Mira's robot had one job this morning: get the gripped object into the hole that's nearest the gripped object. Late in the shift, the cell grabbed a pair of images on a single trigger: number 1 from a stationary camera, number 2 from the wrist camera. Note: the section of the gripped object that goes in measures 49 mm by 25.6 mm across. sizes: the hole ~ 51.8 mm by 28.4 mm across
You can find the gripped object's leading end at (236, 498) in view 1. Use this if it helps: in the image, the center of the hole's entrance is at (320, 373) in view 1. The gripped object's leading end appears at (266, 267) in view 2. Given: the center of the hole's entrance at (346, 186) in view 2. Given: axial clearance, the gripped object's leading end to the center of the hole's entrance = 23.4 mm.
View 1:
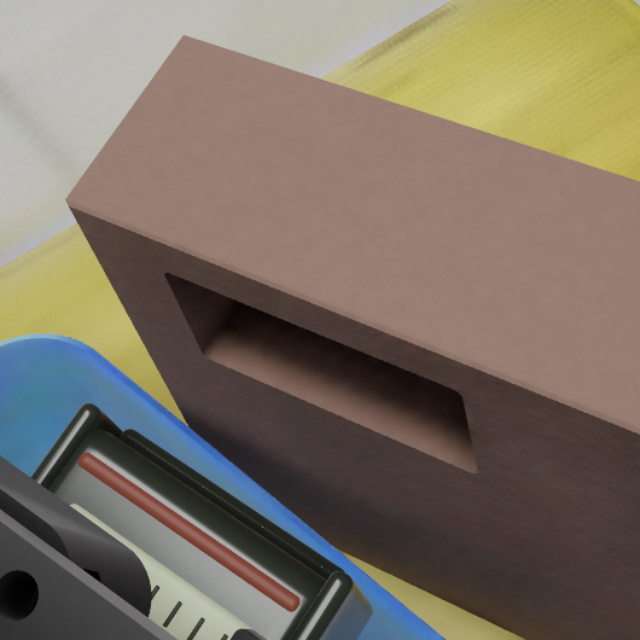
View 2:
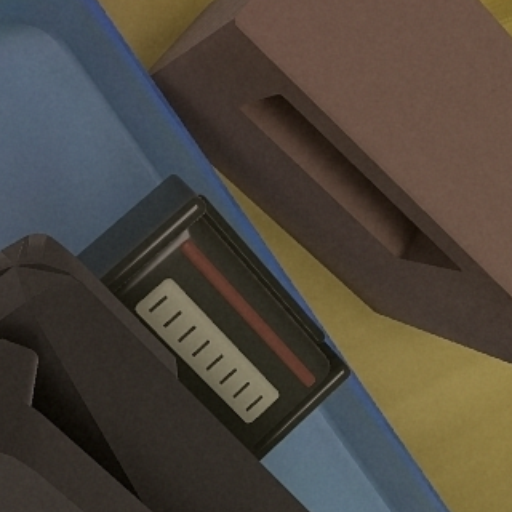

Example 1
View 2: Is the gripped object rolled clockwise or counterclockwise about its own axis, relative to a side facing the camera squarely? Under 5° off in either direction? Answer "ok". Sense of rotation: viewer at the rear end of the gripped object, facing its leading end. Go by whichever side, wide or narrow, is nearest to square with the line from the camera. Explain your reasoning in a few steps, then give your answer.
Across its leading end, its midline runs from (190, 179) to (334, 345)
Square to the camera, that would run from (187, 178) to (347, 357)
So it's rolled about 24° clockwise
Answer: Clockwise
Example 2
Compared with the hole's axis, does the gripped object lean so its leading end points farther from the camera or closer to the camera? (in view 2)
Closer
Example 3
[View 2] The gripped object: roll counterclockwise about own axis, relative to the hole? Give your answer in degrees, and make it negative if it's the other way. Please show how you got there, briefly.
Across its leading end, its midline runs from (190, 179) to (334, 345)
Matched to the hole, that would run from (188, 177) to (339, 349)
So it's rolled about 6° clockwise
Answer: -6
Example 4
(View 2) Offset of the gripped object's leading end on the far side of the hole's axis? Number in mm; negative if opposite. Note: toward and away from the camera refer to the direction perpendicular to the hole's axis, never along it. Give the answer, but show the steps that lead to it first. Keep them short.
View 2: leading end at (266, 267), hole at (346, 186)
View 1: leading end at (236, 498), hole at (320, 373)
Let g be the gap along the axis, d the offset away from view 2's camera, and s the offset to the right in view 2
s ≈ -2.3 mm
In view 2 it looks 22.7 mm out along the axis: 0.97 g + 0.26 d = 22.7
In view 1 it looks -1.4 mm across the axis (right is positive): 0.66 d + 0.75 s = -1.4
Solving: g = 23.3 mm, d = 0.5 mm
Answer: +0.5
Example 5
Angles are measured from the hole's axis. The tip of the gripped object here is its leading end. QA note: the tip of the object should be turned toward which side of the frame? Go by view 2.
Left
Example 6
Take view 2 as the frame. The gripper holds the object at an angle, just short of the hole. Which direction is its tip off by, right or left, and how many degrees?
Right, 9 degrees
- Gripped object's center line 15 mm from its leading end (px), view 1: (178, 583)
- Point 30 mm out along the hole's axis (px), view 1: (223, 538)
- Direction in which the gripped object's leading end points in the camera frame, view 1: [0.56, -0.79, 0.25]
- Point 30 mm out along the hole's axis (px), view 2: (255, 300)
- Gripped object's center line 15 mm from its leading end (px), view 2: (210, 317)
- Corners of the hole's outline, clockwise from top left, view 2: (236, 106), (280, 93), (464, 272), (397, 257)
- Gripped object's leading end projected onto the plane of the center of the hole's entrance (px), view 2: (337, 179)
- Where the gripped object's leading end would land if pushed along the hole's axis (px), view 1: (310, 372)
